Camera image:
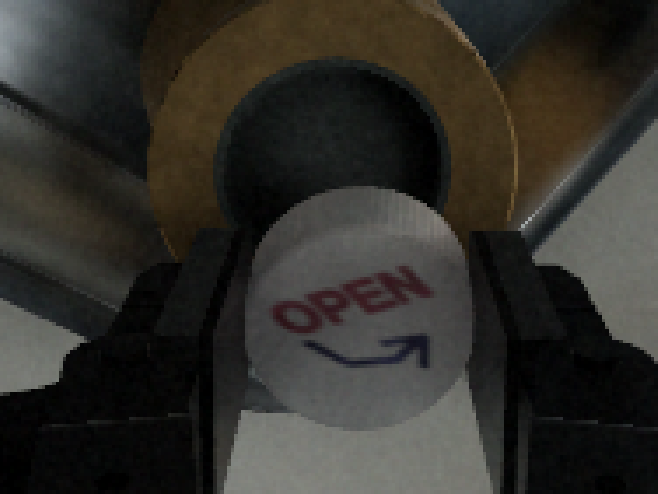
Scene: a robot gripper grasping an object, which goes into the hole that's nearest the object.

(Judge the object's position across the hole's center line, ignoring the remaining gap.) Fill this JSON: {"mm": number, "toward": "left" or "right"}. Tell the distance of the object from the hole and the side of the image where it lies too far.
{"mm": 4, "toward": "right"}
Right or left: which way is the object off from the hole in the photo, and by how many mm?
Right, 4 mm
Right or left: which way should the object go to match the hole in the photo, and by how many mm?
Left, 4 mm
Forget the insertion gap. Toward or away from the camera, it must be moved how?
Toward the camera
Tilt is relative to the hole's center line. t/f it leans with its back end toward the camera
false
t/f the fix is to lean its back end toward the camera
true
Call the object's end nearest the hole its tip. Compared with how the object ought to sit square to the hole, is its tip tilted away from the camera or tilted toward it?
Toward it
